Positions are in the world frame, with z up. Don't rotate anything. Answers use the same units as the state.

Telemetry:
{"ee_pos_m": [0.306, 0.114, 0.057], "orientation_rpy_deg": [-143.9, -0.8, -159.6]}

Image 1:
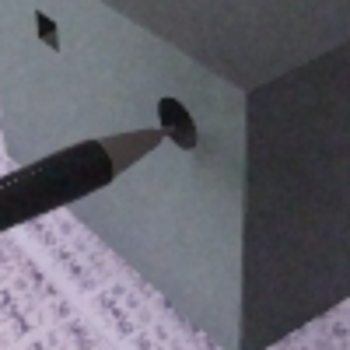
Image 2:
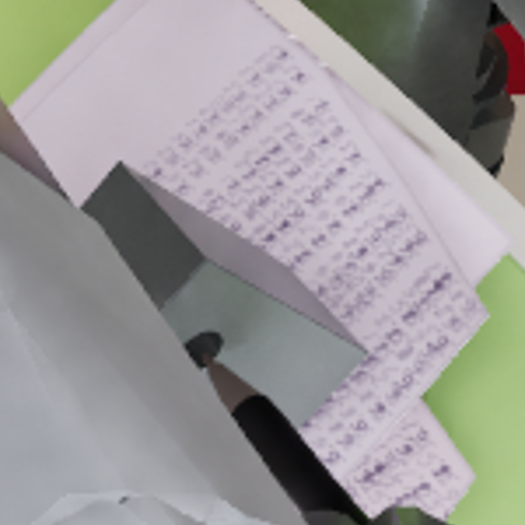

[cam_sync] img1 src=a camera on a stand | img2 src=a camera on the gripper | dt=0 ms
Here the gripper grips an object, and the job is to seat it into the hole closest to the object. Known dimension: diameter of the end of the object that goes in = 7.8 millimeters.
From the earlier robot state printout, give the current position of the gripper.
[0.306, 0.114, 0.057]
